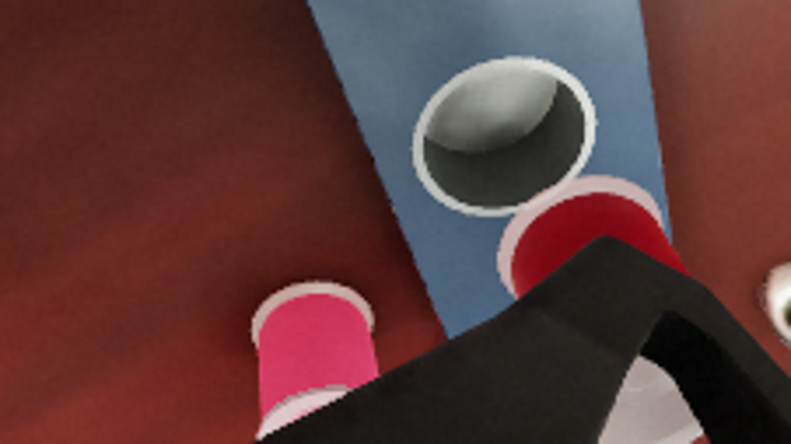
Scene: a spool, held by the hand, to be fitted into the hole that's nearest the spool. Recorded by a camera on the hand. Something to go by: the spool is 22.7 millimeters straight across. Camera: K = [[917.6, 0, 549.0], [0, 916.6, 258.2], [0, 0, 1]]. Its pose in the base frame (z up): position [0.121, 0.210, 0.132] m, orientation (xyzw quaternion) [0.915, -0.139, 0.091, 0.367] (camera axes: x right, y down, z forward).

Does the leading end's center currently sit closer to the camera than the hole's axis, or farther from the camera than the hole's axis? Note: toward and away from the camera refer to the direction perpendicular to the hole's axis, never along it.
Farther
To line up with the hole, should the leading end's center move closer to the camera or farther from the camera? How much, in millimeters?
1.4 mm closer
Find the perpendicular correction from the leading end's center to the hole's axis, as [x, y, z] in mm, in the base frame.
[-3.9, 0.9, 0.0]
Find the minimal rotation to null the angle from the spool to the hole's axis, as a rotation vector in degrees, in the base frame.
[0, 0, 0]
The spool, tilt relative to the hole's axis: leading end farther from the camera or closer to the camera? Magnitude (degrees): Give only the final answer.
0.1° farther
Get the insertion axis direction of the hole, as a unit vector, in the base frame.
[0.00, 0.00, -1.00]
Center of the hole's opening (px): (506, 142)
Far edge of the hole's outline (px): (532, 200)
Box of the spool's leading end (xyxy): [496, 173, 659, 306]
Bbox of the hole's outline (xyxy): [423, 67, 586, 208]
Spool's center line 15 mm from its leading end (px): (615, 321)
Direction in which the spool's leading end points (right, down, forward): [-0.27, -0.65, 0.72]
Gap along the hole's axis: 25.2 mm
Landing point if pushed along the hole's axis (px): (531, 138)
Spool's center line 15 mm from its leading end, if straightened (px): (616, 321)
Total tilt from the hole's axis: 0.1°
